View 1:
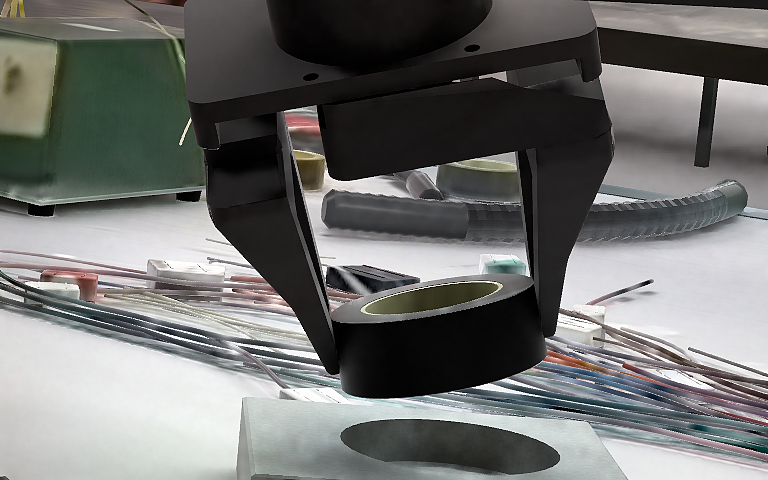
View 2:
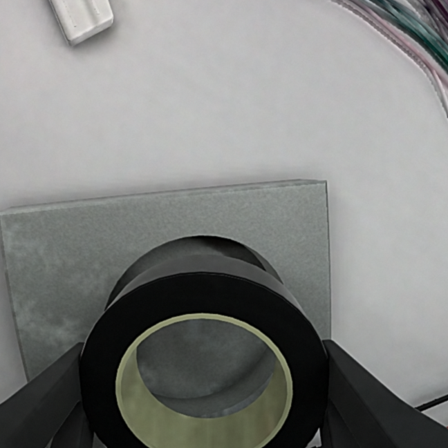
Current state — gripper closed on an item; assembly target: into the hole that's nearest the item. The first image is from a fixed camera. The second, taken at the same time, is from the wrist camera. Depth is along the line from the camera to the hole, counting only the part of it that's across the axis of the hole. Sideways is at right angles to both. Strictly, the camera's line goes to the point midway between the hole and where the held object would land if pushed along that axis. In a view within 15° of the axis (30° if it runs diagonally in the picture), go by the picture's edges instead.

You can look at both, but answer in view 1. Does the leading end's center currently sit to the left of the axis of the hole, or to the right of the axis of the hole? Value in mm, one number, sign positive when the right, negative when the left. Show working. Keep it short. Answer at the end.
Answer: Leading end at (444, 371), hole at (450, 445)
Gap along the axis ≈ 20.7 mm
Pushed straight in, it lands at (437, 444)
Its miss has a component of 13.0 px to the left
Scale that way ≈ 3.62 px/mm
Offset = 13.0 / 3.62 = 3.6 mm
=> -3.6
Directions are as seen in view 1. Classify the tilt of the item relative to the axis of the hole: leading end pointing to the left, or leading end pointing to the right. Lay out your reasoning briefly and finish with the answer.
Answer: Leading end at (444, 371)
20 mm back along its center line: (432, 300)
If it were straight, that would be at (451, 300)
The difference has a component of 19.4 px to the left
At about 3.66 px/mm, that's 19.4 / 3.66 = 5.3 mm
Its back end leans asin(5.3 / 20) = 15° that way, so its leading end points to the right
=> right
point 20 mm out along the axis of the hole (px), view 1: (457, 375)
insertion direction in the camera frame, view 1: [-0.09, 0.98, 0.15]
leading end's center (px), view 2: (205, 359)
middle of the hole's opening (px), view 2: (200, 332)
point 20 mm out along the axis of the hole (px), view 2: (218, 357)
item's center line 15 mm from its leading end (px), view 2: (204, 384)
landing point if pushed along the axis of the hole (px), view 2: (189, 332)
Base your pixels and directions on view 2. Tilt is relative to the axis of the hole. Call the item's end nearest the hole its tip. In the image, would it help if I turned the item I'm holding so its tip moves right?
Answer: No
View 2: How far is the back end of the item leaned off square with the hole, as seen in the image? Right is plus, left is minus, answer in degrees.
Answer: -13°
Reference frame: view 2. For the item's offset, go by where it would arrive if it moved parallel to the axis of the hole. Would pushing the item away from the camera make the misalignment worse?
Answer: No
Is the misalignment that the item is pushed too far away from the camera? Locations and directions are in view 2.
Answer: No
